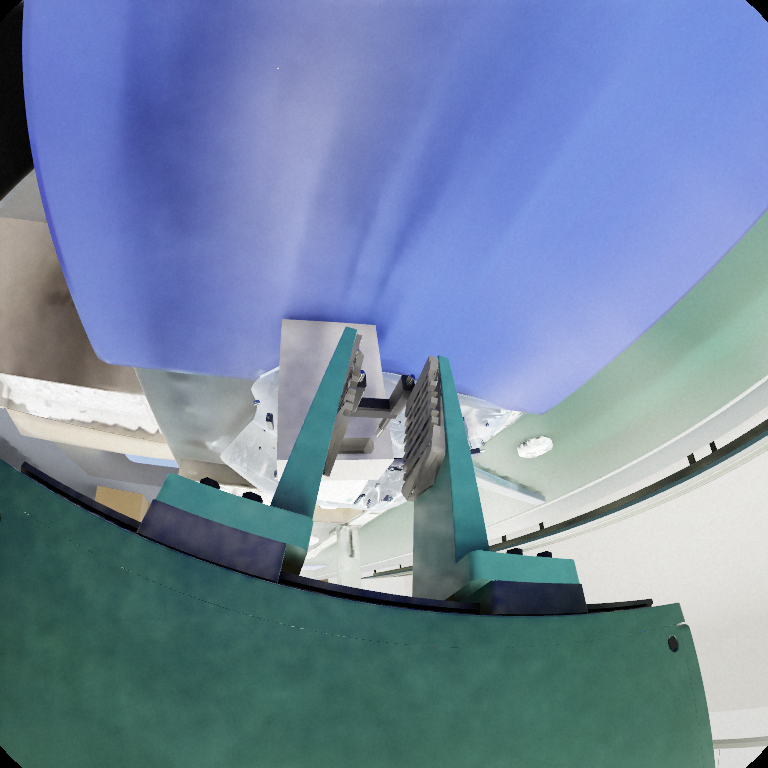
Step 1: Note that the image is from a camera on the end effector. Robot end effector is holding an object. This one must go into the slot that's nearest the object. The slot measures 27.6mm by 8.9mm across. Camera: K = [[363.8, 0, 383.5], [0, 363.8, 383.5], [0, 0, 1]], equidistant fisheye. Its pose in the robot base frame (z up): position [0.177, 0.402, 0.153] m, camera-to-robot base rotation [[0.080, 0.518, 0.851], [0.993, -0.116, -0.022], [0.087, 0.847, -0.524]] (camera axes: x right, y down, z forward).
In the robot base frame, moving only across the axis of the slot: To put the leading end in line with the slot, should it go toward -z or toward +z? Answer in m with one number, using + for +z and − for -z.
-0.0007

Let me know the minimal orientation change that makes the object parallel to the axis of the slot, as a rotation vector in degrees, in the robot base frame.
[0, 1, 1]

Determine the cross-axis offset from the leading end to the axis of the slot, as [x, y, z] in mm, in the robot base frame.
[-0.8, -2.3, -0.7]

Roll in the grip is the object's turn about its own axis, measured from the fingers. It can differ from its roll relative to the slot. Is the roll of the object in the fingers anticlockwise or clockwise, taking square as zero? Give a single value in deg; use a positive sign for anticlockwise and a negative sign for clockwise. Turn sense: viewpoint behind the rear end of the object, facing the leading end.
+14.2

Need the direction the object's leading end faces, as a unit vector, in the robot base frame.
[0.94, -0.35, 0.02]

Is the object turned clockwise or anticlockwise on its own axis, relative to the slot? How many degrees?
clockwise, 2.0 degrees

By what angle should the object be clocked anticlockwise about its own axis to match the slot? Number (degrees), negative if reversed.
+2.0

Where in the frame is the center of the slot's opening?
[347, 445]

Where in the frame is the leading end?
[358, 433]

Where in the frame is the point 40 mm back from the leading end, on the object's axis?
[380, 387]

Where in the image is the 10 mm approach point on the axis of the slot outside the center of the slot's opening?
[350, 437]

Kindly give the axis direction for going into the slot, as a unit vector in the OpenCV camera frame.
[-0.25, 0.53, 0.81]

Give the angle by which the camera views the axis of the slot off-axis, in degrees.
24.6 degrees

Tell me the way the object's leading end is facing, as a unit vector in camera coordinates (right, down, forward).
[-0.27, 0.54, 0.80]

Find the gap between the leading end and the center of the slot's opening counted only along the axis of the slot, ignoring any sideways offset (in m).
0.0164 m

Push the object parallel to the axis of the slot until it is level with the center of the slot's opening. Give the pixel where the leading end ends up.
[352, 447]

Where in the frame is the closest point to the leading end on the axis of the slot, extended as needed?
[353, 432]
